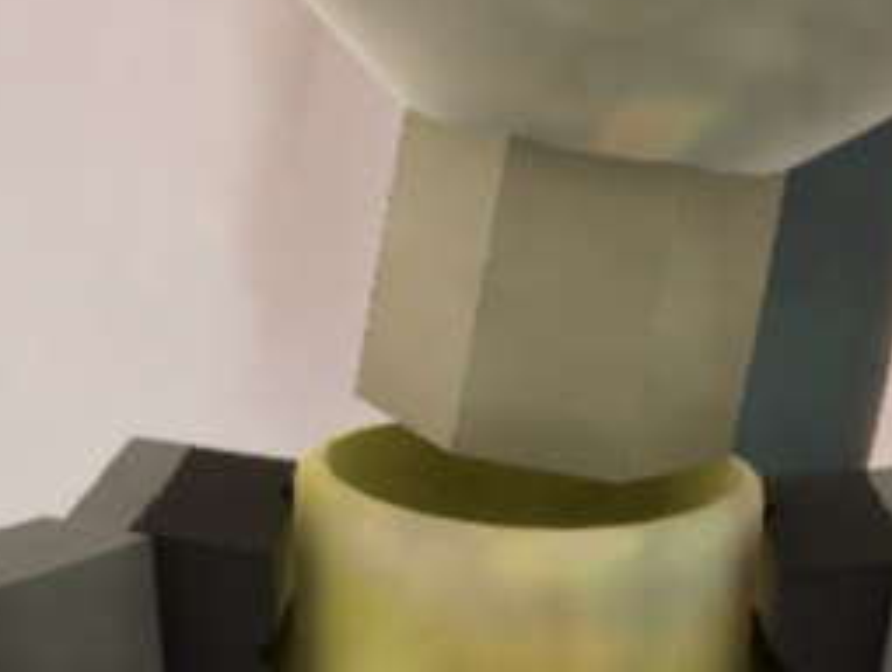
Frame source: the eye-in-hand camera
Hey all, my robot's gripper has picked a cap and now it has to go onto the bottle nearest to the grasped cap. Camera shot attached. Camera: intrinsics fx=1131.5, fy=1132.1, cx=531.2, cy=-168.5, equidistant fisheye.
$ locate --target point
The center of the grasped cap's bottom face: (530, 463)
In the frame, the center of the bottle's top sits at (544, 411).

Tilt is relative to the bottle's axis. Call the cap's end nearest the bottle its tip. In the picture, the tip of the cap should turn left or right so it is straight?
right
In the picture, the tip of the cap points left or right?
left
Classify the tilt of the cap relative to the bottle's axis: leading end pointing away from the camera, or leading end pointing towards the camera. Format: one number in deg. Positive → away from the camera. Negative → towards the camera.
3
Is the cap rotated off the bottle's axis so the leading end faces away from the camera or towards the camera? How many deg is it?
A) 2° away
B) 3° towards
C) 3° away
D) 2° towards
C
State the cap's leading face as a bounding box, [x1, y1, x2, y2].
[295, 411, 763, 539]
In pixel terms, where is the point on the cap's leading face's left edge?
(302, 442)
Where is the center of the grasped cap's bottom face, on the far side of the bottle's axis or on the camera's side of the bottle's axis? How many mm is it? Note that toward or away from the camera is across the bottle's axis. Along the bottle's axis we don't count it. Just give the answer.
1.6 mm to the camera's side
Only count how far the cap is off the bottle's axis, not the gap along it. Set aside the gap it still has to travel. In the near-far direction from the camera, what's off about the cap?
It's too near the camera.
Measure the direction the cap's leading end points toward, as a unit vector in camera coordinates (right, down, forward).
[0.05, -0.96, 0.28]
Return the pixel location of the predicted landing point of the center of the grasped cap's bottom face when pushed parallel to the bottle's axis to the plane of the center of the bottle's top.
(539, 417)
